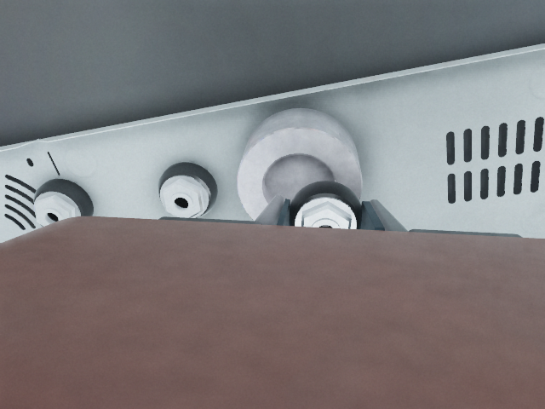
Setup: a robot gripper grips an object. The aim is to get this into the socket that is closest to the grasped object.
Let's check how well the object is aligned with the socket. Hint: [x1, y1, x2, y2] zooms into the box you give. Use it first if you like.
[210, 40, 450, 280]
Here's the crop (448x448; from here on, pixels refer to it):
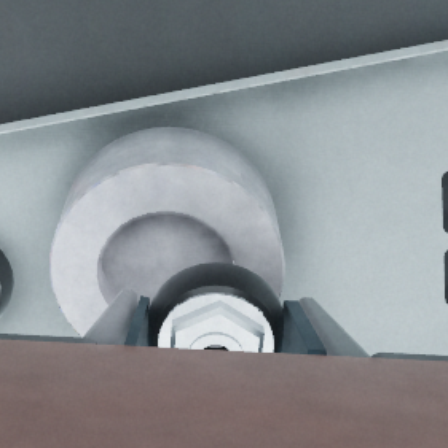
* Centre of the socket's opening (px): (165, 274)
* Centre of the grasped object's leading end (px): (215, 324)
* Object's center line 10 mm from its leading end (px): (215, 347)
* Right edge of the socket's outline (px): (235, 275)
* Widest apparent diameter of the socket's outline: 138 px
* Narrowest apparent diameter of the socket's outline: 121 px
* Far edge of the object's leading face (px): (213, 382)
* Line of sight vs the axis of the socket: 28 degrees
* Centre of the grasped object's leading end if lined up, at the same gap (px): (163, 305)
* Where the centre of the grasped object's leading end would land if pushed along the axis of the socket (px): (213, 292)
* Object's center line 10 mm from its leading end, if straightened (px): (216, 349)

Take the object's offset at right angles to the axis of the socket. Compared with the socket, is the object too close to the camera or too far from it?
Too far

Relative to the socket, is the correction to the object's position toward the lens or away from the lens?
Toward the lens

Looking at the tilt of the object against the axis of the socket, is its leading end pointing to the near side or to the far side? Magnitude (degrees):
3 degrees to the far side

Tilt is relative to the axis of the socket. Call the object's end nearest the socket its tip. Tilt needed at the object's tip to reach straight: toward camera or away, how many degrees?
Toward, 3°
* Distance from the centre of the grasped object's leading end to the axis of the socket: 12.1 mm
